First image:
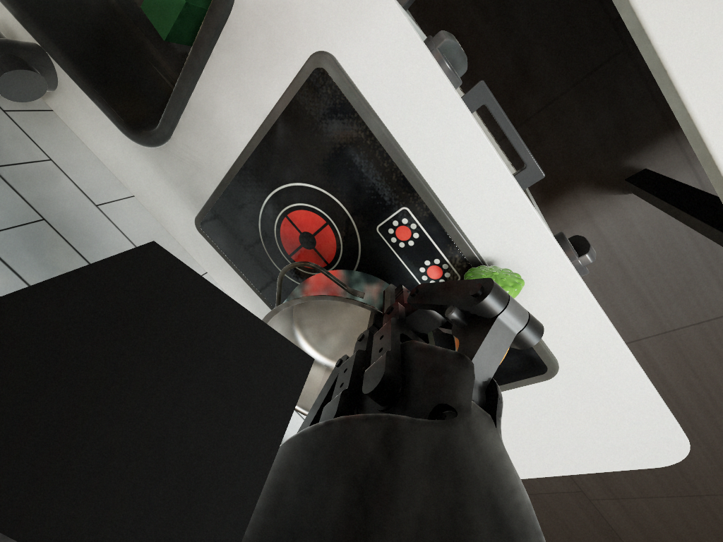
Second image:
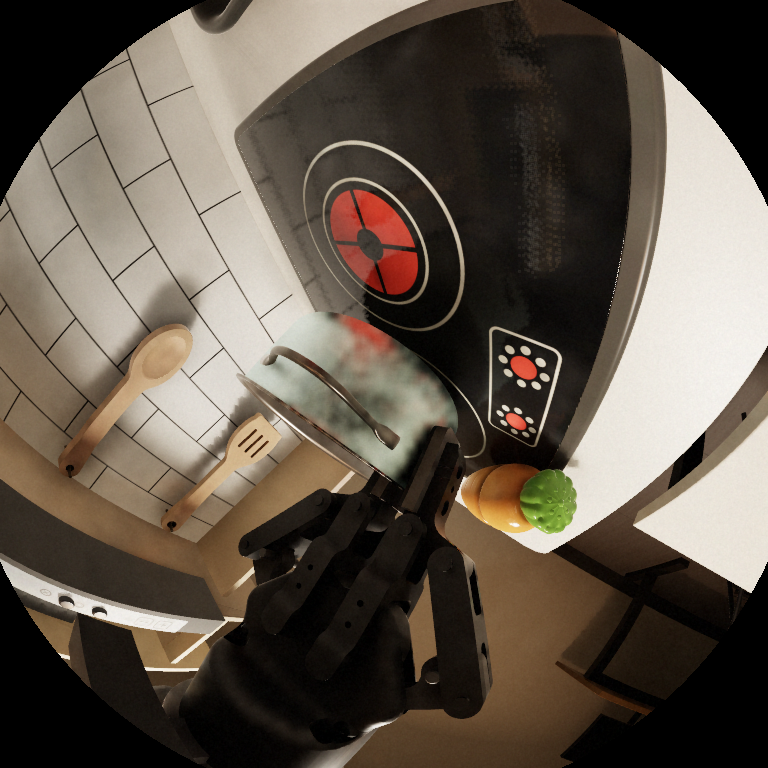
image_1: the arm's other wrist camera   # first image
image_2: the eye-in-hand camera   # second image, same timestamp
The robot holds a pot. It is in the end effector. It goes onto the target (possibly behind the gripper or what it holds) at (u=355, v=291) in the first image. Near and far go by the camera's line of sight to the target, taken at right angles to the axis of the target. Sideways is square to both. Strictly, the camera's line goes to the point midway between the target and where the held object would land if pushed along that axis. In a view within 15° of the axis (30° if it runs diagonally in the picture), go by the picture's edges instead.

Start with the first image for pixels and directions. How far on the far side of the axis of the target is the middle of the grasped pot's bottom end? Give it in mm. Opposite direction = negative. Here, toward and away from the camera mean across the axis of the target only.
20.1
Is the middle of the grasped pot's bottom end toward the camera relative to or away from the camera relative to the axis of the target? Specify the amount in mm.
Away, 20.1 mm
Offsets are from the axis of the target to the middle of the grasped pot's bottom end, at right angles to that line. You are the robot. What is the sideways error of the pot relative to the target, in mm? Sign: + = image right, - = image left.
+11.6 mm
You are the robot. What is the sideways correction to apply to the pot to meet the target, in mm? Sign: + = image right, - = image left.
-11.6 mm
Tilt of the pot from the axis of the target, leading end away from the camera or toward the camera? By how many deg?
Away, 5°
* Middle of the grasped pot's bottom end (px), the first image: (351, 323)
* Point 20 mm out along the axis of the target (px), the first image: (346, 304)
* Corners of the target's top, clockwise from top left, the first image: (319, 60), (551, 372), (375, 418), (197, 225)
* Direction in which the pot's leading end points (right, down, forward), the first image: [0.17, -0.47, 0.87]
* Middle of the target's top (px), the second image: (405, 344)
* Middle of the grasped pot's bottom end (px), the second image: (378, 374)
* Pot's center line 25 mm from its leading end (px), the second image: (353, 409)
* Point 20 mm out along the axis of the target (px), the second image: (379, 369)
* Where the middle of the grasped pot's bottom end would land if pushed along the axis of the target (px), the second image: (394, 359)
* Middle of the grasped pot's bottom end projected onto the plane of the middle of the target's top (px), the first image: (357, 313)
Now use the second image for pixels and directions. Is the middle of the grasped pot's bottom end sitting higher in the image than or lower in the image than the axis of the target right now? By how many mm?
Lower, 1.5 mm
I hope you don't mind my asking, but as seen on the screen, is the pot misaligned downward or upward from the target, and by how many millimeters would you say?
Downward, 1.5 mm
